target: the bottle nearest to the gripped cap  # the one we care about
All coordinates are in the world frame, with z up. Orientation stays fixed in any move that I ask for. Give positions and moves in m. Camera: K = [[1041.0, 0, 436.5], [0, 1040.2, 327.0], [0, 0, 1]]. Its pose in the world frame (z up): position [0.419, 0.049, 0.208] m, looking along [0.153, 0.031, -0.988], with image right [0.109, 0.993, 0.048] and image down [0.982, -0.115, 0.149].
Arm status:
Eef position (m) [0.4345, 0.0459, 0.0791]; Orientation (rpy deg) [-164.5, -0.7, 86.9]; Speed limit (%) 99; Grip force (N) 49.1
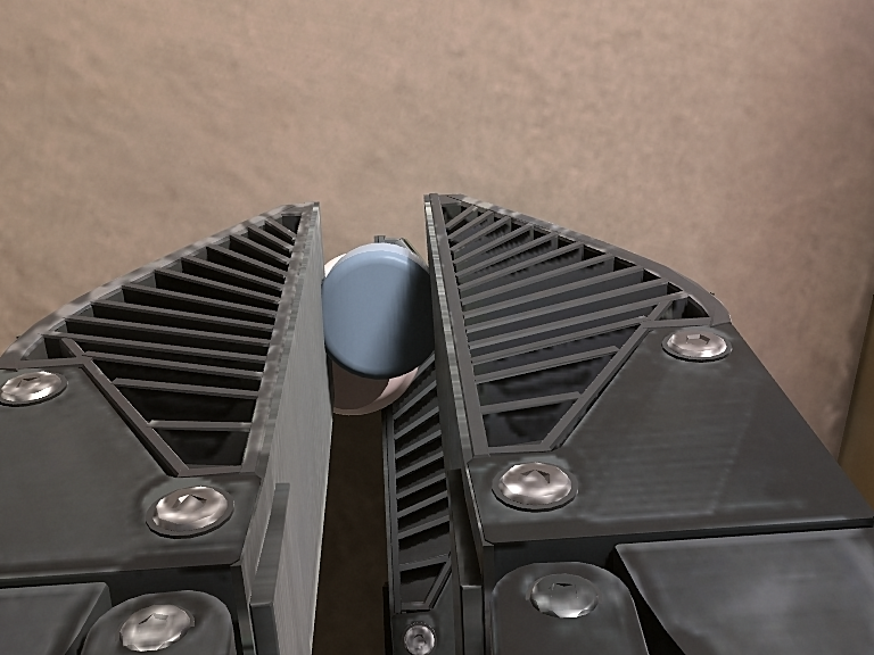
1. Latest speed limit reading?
99%
